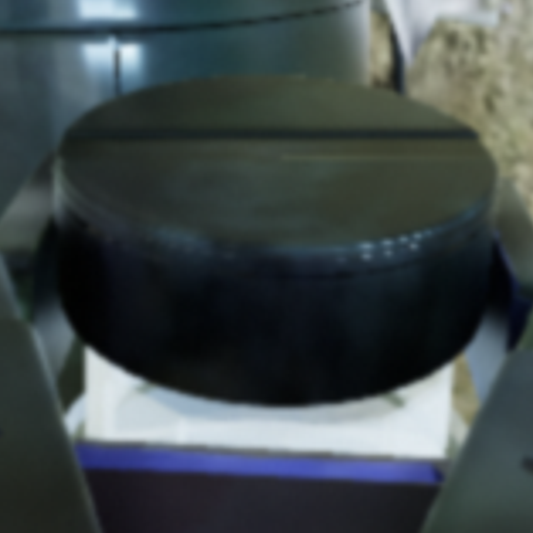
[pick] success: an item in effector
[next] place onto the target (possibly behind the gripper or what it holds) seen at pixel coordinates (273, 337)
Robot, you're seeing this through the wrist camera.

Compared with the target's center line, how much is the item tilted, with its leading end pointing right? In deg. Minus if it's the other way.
0
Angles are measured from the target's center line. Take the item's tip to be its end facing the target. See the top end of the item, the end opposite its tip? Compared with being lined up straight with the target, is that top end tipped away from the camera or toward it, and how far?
Toward the camera, 7 degrees.
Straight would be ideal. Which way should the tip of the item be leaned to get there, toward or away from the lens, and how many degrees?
Toward the lens, 7°
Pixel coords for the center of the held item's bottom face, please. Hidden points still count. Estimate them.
[272, 279]
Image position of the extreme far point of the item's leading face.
[277, 191]
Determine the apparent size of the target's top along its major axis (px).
370 px
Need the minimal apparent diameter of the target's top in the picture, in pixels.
166 px
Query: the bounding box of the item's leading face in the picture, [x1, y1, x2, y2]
[58, 191, 484, 409]
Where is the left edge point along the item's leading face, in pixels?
[63, 270]
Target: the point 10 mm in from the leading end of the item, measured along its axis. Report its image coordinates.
[275, 211]
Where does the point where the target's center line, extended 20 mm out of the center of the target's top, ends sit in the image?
[280, 195]
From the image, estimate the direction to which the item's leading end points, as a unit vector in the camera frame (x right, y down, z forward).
[-0.04, 0.93, 0.35]
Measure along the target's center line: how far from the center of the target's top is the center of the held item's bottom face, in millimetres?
8.2 mm
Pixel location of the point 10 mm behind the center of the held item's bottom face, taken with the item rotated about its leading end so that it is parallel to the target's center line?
[276, 207]
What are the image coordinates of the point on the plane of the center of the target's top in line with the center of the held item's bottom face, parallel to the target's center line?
[269, 337]
